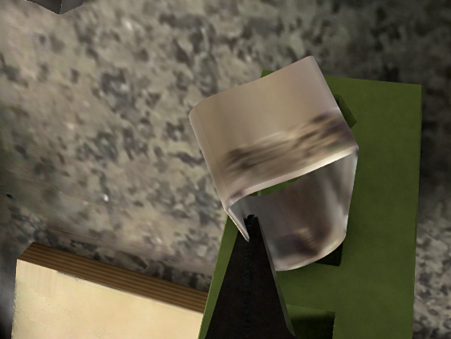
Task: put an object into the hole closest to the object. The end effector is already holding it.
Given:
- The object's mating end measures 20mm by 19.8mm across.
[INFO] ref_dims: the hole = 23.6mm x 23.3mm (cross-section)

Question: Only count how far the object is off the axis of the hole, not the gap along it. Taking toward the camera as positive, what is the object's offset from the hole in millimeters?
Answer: 7 mm

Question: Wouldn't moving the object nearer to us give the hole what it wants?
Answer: No

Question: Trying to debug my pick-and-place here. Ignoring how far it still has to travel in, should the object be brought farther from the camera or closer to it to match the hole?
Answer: Farther

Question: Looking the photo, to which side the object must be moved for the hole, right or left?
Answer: Right

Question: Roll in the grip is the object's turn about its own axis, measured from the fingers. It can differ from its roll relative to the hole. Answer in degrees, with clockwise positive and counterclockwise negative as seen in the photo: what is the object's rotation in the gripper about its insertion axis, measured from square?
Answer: -17°

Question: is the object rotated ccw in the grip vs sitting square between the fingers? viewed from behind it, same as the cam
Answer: yes

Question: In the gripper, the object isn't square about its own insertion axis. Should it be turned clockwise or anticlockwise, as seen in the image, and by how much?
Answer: clockwise, 17°

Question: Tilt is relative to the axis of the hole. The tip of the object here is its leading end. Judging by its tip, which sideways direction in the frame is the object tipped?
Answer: Right

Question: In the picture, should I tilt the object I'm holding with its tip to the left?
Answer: Yes

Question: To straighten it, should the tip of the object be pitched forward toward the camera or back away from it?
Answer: The tip should be pitched forward toward the camera.

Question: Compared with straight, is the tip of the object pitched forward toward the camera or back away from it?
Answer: The tip is pitched back away from the camera.

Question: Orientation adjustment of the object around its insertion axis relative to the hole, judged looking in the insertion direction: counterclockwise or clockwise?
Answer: clockwise

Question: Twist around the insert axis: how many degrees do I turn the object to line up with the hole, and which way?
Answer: 30°, clockwise
